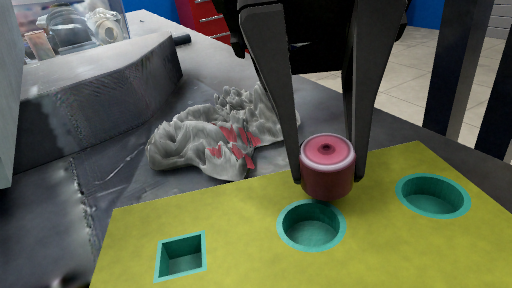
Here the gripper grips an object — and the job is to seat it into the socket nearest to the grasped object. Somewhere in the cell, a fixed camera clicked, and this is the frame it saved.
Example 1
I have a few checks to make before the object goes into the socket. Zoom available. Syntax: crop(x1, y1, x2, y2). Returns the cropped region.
crop(230, 100, 410, 280)
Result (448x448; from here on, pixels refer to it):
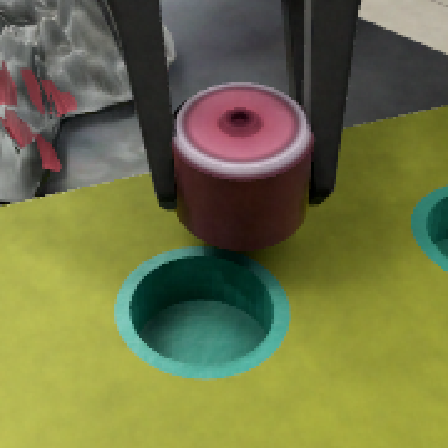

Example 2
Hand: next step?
Swing the object's back end 8° farther from the camera, pivoting on its leading end. Move the object 8.0 mm left and 16.8 mm closer to the camera. Then slide it straight in.
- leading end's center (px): (239, 198)
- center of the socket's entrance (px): (200, 306)
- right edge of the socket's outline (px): (274, 307)
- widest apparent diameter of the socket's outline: 144 px
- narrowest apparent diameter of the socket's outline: 108 px
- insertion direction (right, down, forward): [0.14, 0.83, 0.53]
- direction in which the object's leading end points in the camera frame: [0.14, 0.76, 0.64]
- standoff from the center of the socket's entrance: 11.9 mm
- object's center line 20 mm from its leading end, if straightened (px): (238, 113)
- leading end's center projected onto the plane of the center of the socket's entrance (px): (240, 244)
